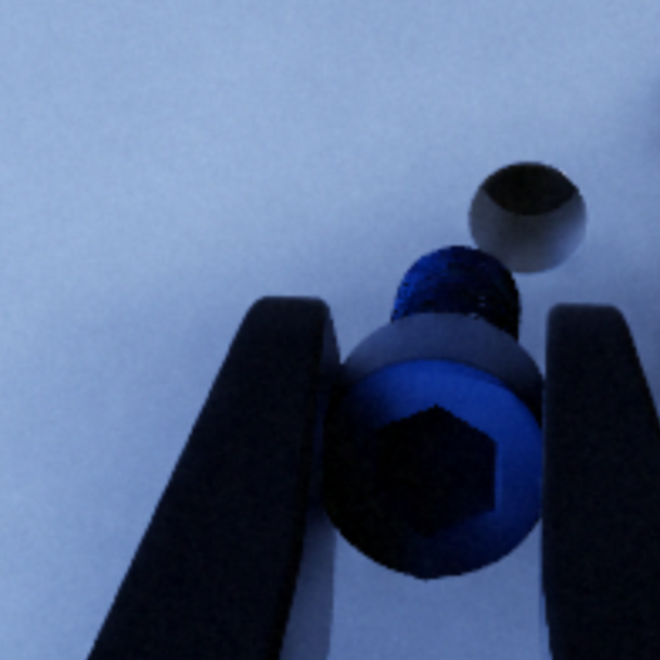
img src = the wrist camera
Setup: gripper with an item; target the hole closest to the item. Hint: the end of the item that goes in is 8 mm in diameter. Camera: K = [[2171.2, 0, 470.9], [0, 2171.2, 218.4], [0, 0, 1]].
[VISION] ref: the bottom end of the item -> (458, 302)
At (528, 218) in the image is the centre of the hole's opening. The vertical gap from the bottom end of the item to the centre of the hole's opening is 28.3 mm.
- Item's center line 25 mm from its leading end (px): (435, 448)
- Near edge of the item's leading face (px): (462, 242)
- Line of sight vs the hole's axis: 18.8 degrees
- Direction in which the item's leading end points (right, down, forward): [0.04, -0.28, 0.96]
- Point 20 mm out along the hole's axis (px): (525, 312)
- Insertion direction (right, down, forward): [0.03, -0.32, 0.95]
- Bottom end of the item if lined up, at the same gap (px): (524, 358)
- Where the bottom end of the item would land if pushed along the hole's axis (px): (473, 171)
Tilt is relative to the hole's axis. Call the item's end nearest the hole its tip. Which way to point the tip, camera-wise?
Toward the camera.
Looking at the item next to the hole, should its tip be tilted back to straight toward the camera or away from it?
Its tip should be tilted back toward the camera.
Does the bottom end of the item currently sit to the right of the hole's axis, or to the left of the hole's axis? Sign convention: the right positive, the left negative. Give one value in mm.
-4.5
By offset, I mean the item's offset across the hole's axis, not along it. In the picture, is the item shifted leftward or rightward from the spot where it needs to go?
It's shifted leftward.
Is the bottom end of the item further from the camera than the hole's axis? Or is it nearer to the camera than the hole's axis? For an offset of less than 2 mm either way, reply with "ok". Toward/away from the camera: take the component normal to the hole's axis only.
Nearer
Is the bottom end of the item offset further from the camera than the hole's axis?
No
